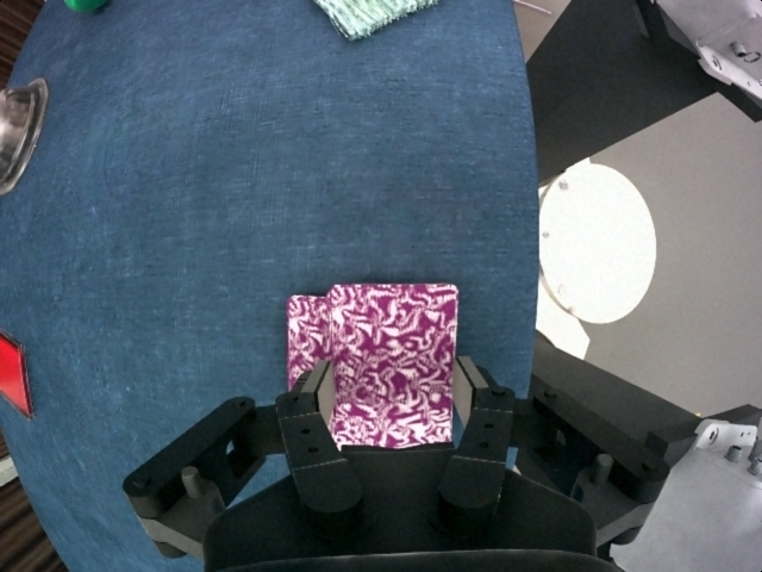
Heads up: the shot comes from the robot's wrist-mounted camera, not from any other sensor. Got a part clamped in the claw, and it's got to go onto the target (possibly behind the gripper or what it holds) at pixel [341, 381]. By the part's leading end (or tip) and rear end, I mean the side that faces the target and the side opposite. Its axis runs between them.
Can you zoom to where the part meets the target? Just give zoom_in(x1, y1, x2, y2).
zoom_in(160, 170, 550, 560)
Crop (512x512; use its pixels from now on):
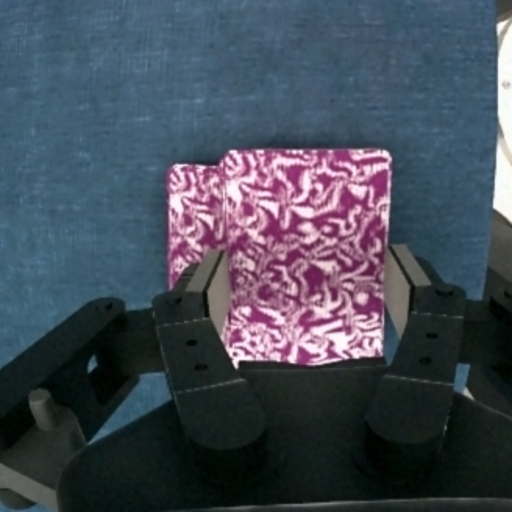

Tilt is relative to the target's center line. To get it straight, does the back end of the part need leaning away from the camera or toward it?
Toward the camera

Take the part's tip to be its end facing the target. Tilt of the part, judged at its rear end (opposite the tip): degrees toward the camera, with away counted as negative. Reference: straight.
-5°

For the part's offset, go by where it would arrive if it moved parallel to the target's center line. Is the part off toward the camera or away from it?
toward

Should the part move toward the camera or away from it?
away

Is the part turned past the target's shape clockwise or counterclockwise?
counterclockwise

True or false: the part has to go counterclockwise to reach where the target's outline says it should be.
False.

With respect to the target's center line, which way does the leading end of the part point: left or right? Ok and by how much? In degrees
Left, 1°
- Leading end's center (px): x=306, y=270
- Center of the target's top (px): x=238, y=277
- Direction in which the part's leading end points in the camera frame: [0.00, -0.14, 0.99]
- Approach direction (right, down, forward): [0.01, -0.06, 1.00]
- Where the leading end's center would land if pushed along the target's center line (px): x=305, y=260
